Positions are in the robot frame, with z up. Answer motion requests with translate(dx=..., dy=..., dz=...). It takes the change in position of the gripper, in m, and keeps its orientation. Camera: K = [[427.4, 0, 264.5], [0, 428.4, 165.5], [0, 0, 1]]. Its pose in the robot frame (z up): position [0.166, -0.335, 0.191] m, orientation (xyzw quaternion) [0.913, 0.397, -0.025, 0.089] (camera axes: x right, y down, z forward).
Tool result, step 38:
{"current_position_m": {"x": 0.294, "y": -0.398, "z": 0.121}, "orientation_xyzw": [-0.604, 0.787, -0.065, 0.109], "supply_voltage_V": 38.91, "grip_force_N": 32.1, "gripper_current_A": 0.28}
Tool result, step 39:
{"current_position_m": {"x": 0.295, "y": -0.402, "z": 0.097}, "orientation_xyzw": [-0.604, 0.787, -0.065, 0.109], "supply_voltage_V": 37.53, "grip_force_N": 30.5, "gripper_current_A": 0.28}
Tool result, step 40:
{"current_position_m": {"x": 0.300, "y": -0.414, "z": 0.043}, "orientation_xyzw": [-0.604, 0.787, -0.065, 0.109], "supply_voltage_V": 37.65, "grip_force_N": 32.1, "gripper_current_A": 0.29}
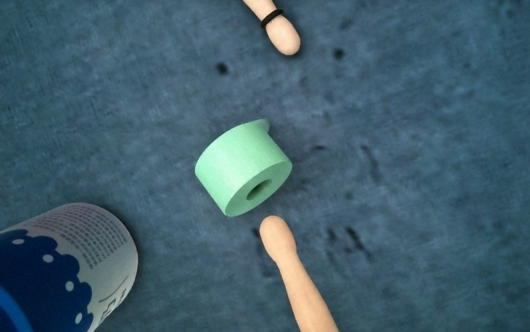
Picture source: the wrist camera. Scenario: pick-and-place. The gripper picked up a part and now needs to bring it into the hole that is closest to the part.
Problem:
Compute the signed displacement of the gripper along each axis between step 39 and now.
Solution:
{"x": 0.005, "y": -0.012, "z": -0.054}
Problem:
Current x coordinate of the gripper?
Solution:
0.300
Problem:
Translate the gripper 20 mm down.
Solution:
translate(dx=0.000, dy=0.000, dz=-0.020)
